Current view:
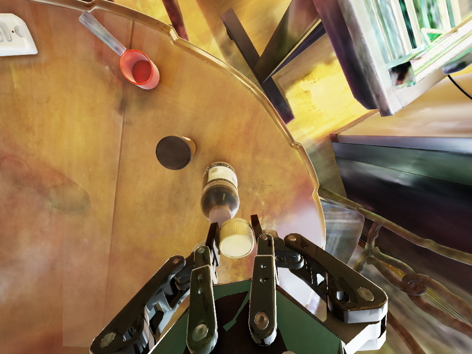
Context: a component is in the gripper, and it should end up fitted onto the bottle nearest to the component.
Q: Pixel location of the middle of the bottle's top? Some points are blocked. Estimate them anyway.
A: [221, 226]
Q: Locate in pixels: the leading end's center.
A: [235, 230]
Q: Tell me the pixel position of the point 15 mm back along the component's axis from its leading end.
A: [236, 242]
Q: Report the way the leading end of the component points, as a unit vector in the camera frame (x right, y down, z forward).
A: [-0.06, -0.44, 0.90]
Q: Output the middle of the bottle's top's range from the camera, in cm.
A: 17.9 cm
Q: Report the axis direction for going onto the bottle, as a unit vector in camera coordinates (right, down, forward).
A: [-0.11, -0.27, 0.96]
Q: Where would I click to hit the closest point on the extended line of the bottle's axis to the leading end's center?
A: [221, 231]
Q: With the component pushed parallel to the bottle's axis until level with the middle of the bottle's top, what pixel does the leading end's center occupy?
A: [234, 225]
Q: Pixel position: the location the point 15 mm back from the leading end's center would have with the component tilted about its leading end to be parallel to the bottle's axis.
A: [237, 240]
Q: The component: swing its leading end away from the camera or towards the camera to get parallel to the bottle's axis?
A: away
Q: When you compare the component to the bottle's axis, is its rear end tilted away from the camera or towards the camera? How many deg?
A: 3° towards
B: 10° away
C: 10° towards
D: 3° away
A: B
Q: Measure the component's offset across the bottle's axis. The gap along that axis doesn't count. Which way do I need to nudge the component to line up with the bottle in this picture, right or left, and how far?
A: Left, 14.0 mm
